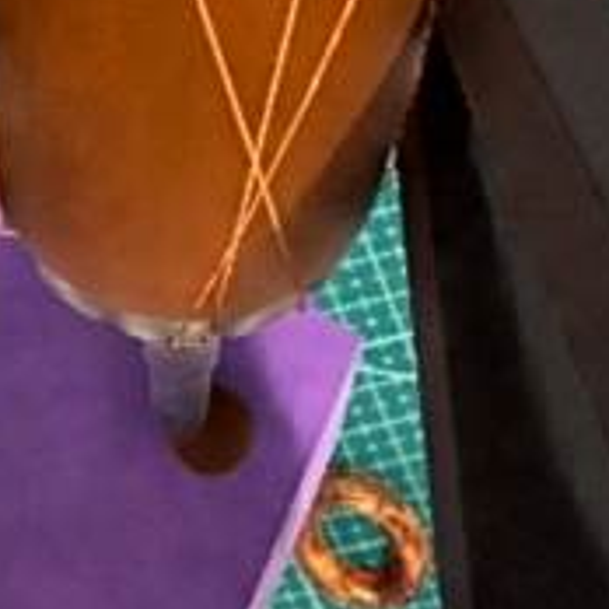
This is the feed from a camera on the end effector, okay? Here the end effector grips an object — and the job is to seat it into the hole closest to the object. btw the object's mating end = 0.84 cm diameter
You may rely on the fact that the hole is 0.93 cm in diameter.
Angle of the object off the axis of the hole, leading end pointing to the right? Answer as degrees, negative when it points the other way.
0
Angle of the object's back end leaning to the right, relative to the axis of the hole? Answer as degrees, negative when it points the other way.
0
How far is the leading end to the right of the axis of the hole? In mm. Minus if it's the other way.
-3.7
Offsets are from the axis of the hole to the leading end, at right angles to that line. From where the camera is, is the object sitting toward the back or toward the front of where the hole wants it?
back
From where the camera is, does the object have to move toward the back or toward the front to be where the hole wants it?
front
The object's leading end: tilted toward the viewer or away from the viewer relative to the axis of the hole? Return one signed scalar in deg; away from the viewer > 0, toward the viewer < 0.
1
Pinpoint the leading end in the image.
(179, 408)
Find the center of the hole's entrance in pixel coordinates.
(210, 428)
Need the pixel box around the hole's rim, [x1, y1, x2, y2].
[170, 385, 250, 473]
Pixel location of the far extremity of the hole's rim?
(212, 385)
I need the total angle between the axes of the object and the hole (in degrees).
1°
